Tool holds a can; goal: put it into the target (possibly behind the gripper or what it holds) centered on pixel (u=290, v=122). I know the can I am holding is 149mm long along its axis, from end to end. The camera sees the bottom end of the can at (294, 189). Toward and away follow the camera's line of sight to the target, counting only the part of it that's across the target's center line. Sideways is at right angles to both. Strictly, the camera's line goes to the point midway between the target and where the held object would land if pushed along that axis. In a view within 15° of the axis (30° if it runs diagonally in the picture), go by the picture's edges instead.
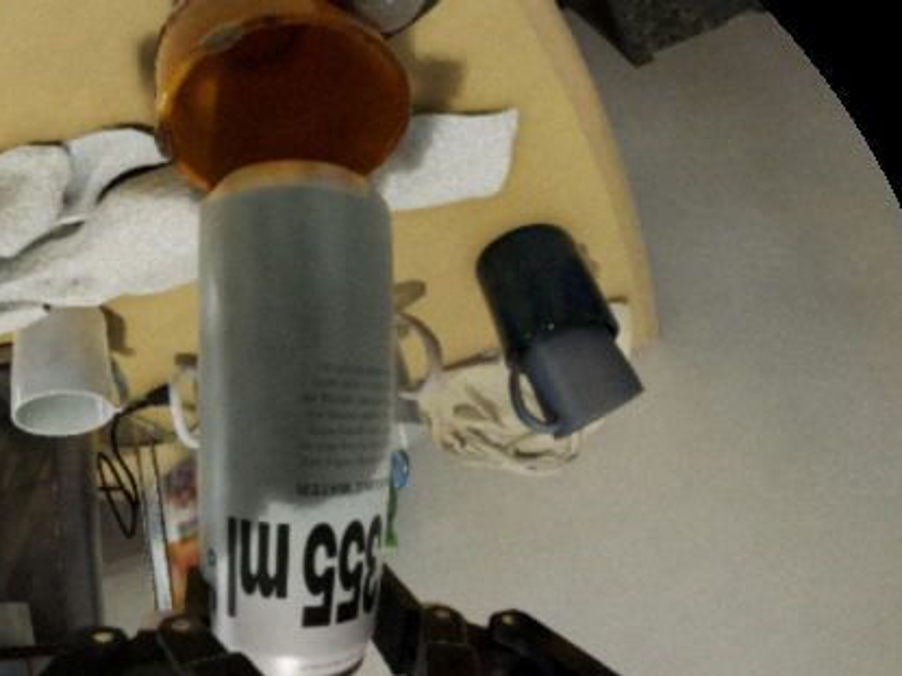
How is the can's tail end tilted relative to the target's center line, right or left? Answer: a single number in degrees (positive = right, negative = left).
-16.0
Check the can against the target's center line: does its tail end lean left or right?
Left
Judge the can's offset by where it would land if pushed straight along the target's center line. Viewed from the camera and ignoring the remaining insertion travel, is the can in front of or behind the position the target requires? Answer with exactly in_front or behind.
behind
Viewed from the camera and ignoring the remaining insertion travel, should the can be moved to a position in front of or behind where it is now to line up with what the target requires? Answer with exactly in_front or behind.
in_front
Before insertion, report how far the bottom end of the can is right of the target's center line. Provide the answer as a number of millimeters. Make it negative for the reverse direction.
-6
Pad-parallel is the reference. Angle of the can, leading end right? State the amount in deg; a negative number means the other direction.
-0.1
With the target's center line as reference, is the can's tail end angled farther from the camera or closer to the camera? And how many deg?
21.2 deg farther
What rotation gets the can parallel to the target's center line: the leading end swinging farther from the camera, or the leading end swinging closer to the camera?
Farther
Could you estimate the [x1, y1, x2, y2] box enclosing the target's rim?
[170, 24, 402, 199]
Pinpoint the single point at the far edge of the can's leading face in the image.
(311, 213)
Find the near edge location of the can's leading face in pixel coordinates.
(271, 158)
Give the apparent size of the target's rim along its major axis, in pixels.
235
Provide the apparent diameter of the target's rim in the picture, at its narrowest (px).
172
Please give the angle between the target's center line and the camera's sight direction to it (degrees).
37.8
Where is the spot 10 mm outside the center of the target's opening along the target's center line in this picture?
(297, 138)
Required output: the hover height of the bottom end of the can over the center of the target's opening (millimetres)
30
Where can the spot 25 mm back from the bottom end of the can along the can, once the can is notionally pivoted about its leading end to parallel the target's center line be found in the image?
(313, 247)
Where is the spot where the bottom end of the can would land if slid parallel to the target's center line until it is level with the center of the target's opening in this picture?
(274, 133)
